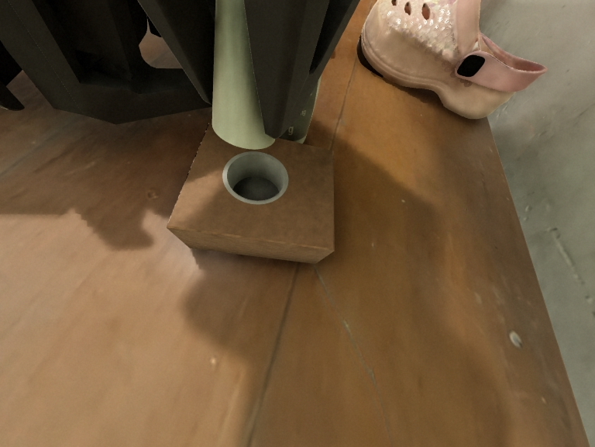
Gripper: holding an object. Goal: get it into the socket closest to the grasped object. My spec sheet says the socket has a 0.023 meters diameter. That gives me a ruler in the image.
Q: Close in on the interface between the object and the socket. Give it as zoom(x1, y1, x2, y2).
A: zoom(150, 70, 370, 290)
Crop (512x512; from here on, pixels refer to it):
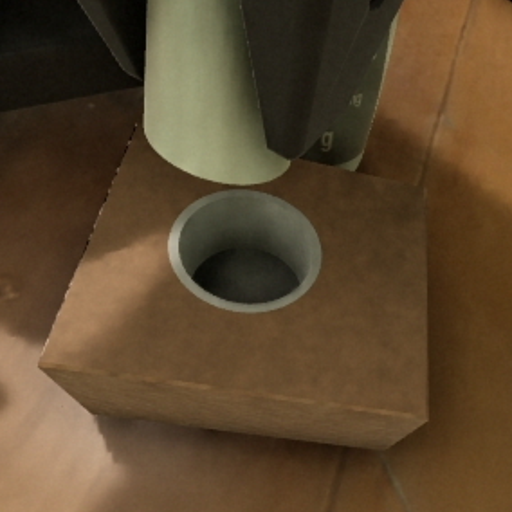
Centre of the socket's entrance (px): (247, 247)
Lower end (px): (221, 142)
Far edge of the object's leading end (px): (220, 106)
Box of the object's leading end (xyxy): [144, 103, 290, 186]
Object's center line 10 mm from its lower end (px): (229, 50)
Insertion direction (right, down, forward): [-0.21, 0.40, 0.89]
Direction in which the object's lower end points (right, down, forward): [-0.30, 0.57, 0.77]
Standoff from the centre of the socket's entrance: 23.6 mm
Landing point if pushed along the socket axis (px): (227, 258)
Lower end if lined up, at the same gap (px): (250, 130)
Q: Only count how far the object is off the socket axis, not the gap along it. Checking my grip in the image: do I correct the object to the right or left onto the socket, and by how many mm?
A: Right, 3.5 mm
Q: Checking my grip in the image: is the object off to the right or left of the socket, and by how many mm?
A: Left, 3.5 mm
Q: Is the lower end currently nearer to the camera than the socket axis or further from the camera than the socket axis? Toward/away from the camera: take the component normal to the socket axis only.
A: Nearer
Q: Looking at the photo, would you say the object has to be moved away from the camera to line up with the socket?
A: Yes
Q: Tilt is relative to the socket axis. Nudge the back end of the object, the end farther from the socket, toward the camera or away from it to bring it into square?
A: Toward the camera
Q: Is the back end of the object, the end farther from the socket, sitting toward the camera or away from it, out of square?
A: Away from it
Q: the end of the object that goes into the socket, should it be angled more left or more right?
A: right
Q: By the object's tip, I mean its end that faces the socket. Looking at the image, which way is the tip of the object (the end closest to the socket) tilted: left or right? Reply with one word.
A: left
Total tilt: 13°
